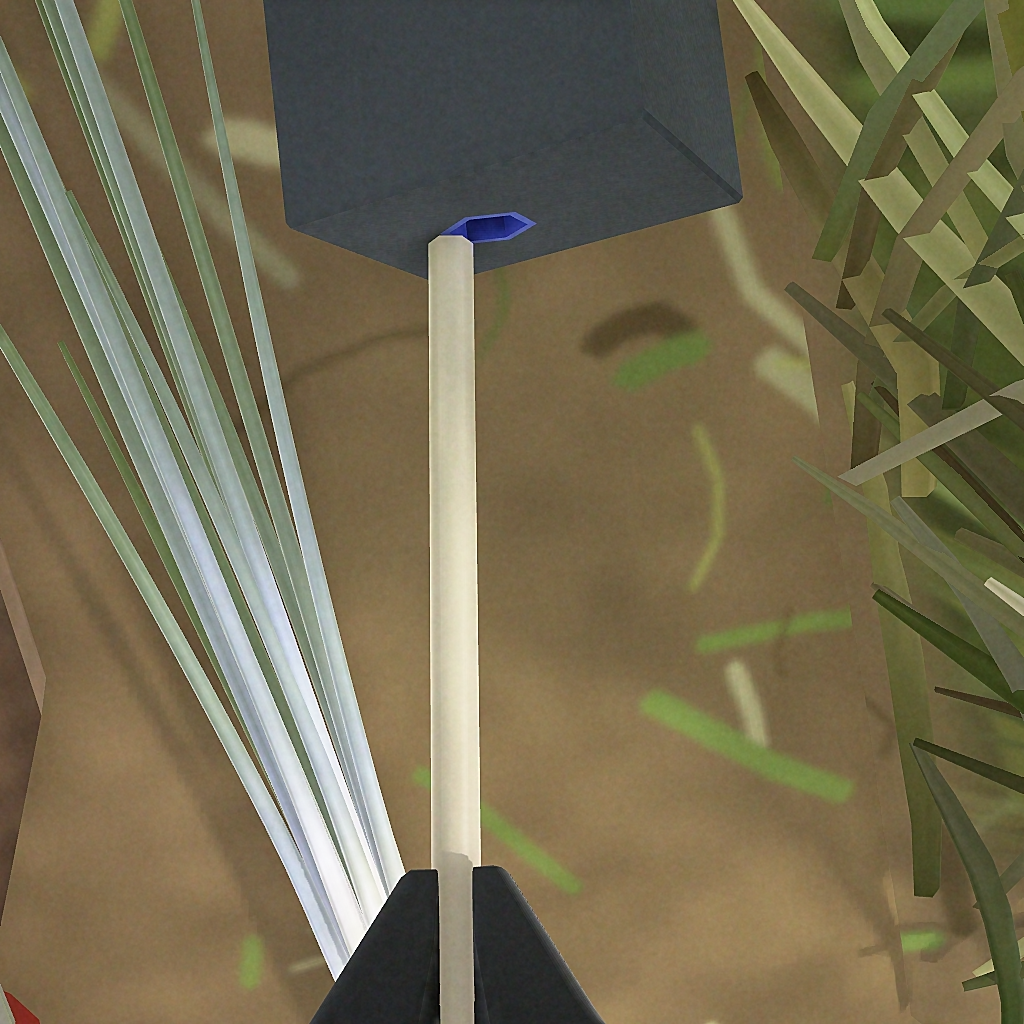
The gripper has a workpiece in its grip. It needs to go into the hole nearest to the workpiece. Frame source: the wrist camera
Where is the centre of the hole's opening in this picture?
(488, 228)

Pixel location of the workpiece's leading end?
(450, 243)

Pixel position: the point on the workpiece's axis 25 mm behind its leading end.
(452, 470)

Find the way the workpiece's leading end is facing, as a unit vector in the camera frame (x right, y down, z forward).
[-0.02, -0.98, 0.19]

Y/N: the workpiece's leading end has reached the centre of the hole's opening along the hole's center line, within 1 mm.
Yes

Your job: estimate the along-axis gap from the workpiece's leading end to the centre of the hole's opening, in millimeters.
1 mm

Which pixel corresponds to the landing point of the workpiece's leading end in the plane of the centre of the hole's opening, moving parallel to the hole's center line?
(450, 238)

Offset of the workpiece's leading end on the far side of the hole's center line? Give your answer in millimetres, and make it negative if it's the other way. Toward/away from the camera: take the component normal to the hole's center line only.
2

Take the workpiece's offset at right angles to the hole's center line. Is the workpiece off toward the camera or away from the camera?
away from the camera

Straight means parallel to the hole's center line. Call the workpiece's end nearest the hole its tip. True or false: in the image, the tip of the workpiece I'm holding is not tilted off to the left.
True

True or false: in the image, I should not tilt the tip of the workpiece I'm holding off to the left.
False

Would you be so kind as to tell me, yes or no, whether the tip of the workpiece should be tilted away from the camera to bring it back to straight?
No

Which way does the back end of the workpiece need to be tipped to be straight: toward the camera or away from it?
The back end needs to be tipped away from the camera.
